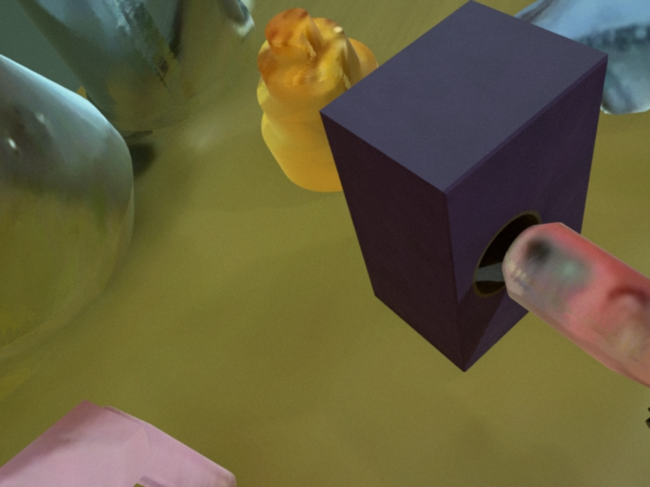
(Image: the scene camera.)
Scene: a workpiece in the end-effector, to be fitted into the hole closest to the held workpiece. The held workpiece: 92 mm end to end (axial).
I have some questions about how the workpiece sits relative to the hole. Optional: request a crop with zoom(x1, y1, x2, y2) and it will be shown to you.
zoom(350, 100, 650, 400)
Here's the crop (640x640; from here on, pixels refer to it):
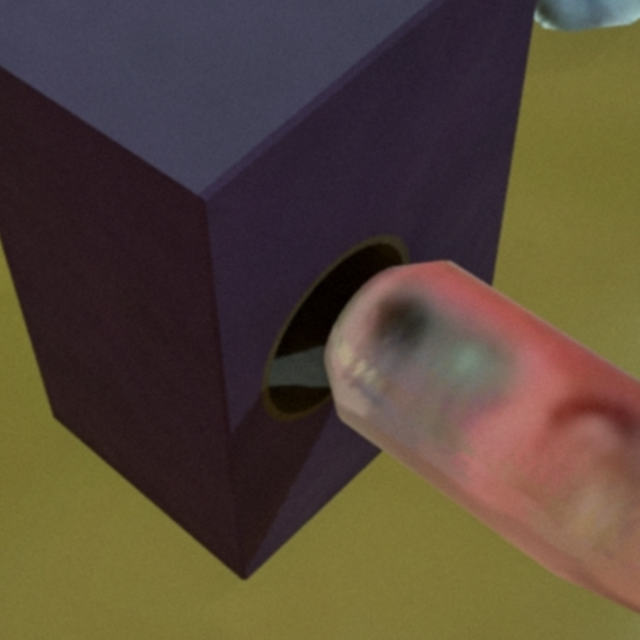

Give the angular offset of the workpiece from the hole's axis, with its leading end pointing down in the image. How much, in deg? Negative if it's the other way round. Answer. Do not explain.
-1

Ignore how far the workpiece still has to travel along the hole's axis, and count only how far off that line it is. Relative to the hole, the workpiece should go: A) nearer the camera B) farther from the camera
B

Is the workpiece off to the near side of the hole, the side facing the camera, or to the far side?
near
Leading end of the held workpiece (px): (366, 320)
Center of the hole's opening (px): (337, 329)
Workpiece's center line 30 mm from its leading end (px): (593, 478)
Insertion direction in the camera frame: [-0.62, -0.53, 0.58]
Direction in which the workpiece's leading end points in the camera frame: [-0.60, -0.54, 0.58]
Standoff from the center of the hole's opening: 3 mm
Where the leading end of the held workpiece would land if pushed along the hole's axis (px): (344, 306)
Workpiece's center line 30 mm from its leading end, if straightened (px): (597, 474)
